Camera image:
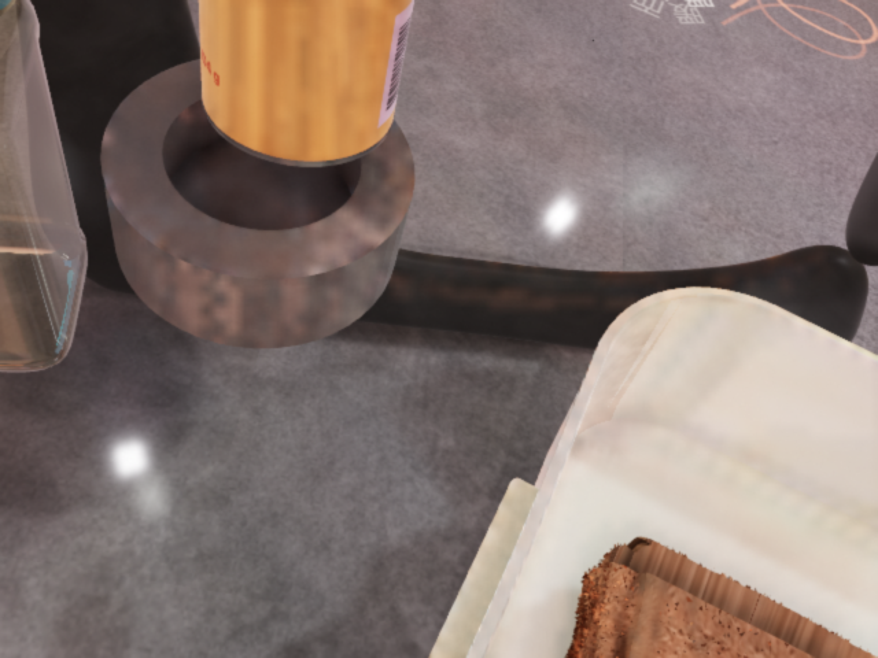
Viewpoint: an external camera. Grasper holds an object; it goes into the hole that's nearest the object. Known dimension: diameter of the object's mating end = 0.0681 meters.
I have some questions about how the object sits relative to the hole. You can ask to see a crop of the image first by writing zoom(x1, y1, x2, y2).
zoom(80, 0, 510, 430)
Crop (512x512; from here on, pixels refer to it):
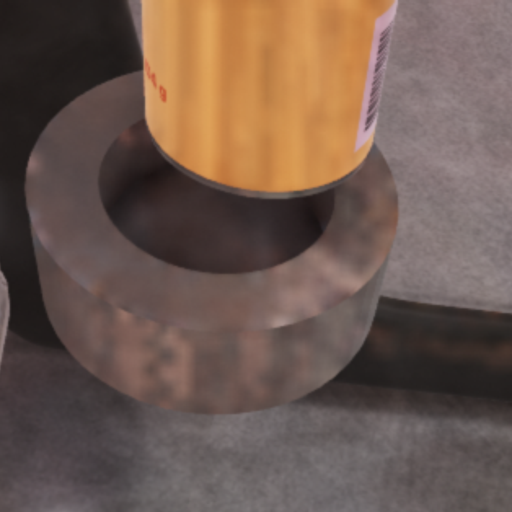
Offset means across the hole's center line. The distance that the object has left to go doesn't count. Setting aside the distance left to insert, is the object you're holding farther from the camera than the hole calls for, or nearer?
Farther
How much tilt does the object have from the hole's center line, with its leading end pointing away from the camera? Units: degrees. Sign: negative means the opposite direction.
-5
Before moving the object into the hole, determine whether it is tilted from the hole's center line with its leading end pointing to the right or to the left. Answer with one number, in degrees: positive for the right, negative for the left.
+1
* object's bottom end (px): [261, 124]
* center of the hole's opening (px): [219, 184]
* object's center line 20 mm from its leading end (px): [265, 67]
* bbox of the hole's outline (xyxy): [98, 105, 334, 273]
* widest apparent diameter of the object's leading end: 229 px
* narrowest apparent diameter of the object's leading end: 139 px
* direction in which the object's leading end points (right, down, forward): [-0.19, 0.62, 0.76]
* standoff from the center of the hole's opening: 17.3 mm
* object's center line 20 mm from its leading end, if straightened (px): [266, 70]
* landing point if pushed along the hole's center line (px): [257, 166]
